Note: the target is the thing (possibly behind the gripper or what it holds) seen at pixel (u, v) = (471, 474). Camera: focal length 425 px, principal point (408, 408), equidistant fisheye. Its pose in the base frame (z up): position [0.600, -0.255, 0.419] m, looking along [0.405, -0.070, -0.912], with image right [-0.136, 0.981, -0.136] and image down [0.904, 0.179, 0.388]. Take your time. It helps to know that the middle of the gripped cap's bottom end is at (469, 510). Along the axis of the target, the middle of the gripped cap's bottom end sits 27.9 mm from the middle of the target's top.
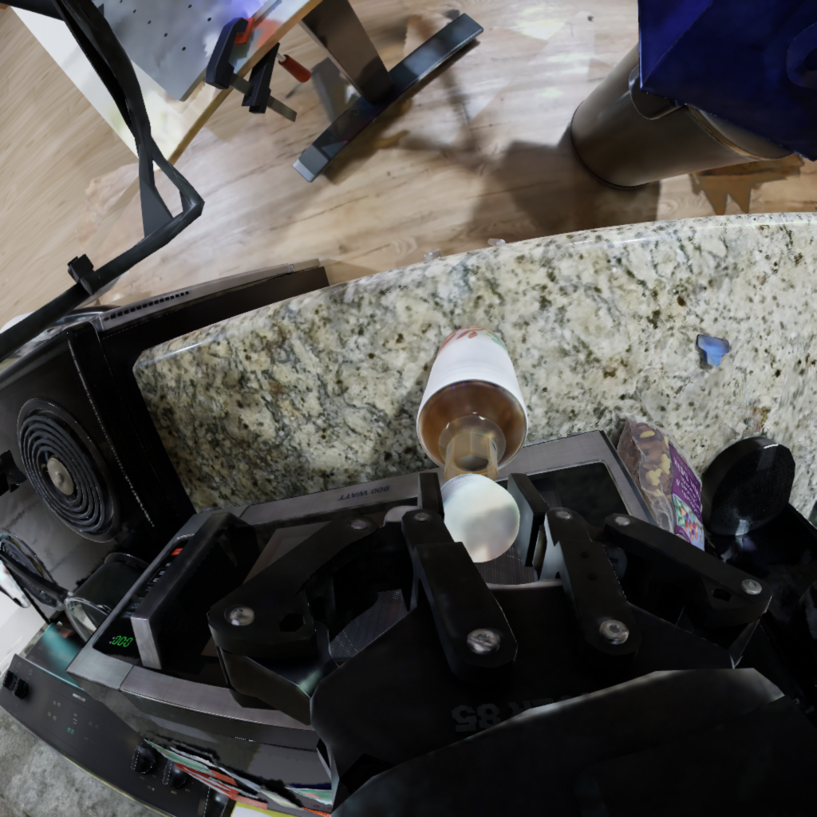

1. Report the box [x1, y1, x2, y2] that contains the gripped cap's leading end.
[432, 473, 505, 545]

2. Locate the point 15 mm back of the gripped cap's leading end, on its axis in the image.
(475, 520)

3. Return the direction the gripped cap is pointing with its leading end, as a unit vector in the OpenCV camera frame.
[-0.01, -0.02, 1.00]

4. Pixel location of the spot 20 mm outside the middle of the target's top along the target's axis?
(470, 499)

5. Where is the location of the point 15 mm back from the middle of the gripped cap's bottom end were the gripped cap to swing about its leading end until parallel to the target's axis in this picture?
(468, 533)

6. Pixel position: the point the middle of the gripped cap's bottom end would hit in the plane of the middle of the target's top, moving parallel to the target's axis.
(470, 474)

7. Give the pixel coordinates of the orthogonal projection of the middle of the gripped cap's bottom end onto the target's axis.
(470, 510)

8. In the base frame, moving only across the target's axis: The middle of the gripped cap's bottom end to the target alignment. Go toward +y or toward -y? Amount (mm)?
0.5 mm +y

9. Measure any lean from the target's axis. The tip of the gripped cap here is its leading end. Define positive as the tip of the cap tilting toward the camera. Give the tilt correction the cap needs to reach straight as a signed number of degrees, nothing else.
22

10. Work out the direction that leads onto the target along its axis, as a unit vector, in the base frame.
[0.00, 0.00, -1.00]

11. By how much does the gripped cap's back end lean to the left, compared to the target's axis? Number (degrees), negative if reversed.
-9

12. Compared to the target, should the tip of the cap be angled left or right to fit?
Right.

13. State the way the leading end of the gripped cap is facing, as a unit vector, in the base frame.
[0.39, -0.08, -0.92]

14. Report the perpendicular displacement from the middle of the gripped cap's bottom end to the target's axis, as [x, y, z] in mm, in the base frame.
[0.2, 0.5, 0.0]

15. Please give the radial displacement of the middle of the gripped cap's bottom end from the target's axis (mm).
0.5
